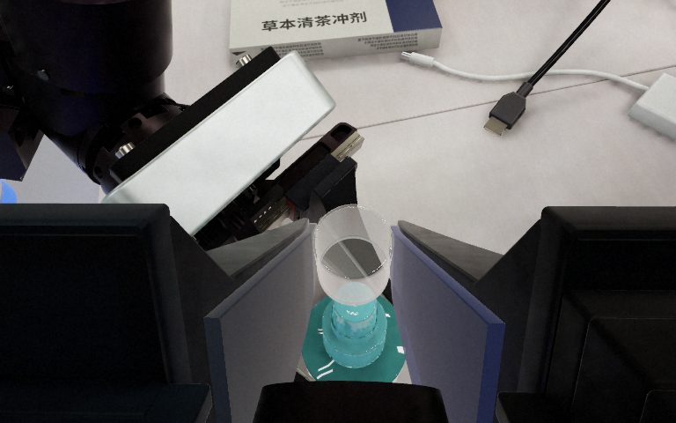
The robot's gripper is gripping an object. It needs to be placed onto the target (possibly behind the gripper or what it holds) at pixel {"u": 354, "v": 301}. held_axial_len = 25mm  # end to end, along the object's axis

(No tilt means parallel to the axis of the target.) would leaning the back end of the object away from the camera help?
yes
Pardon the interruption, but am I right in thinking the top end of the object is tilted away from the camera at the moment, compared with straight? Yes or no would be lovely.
No
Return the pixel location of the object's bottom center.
(353, 270)
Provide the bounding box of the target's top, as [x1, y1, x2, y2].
[333, 281, 375, 322]
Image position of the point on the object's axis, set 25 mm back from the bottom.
(353, 240)
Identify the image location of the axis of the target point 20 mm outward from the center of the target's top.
(354, 278)
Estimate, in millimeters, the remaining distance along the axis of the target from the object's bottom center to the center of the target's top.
27 mm
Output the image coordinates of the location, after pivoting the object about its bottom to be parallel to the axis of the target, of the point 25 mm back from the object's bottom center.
(352, 228)
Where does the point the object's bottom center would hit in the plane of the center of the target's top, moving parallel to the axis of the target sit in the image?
(353, 301)
